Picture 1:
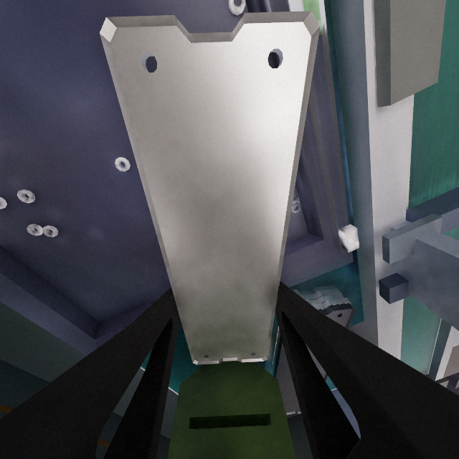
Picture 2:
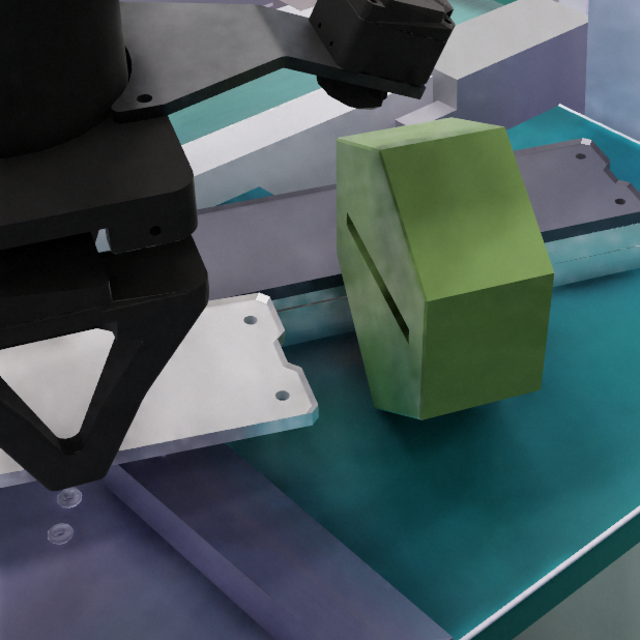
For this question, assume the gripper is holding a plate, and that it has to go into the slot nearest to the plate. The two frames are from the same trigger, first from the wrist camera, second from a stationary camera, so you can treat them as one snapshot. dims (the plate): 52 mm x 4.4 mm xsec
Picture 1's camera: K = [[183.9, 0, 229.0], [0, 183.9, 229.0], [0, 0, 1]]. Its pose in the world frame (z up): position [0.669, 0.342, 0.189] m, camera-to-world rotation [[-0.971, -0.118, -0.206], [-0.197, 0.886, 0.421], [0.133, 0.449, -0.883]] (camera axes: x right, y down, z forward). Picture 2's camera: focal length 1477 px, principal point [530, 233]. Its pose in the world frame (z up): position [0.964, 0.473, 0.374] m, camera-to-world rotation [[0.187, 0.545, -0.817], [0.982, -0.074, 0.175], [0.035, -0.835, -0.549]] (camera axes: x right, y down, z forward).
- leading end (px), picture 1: [230, 359]
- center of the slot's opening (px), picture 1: [230, 421]
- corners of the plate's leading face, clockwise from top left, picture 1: [195, 357], [265, 354], [266, 361], [195, 365]
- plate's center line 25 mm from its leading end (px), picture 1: [229, 340]
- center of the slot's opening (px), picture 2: [376, 275]
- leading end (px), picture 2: [293, 354]
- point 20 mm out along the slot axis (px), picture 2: [306, 290]
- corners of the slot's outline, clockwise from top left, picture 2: [346, 211], [409, 329], [408, 344], [346, 225]
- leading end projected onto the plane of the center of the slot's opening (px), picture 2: [373, 335]
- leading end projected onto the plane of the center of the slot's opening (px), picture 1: [231, 377]
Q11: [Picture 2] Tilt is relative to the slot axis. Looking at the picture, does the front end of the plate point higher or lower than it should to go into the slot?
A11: lower
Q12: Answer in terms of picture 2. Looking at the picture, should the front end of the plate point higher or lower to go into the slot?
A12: higher
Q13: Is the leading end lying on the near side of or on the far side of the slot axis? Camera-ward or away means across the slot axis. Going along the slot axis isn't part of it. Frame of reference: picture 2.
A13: far side
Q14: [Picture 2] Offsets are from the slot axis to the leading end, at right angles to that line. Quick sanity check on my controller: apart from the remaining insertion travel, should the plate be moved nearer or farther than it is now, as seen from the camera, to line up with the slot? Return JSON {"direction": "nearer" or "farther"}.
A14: {"direction": "nearer"}
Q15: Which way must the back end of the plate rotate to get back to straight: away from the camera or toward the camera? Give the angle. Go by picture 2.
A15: Away from the camera, 3.1°
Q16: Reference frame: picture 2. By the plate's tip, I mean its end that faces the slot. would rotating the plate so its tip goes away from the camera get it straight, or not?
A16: no
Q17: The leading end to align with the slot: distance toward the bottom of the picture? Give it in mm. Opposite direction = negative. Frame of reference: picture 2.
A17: -16
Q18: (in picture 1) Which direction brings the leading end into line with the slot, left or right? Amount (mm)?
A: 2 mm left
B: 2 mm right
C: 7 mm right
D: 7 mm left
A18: A
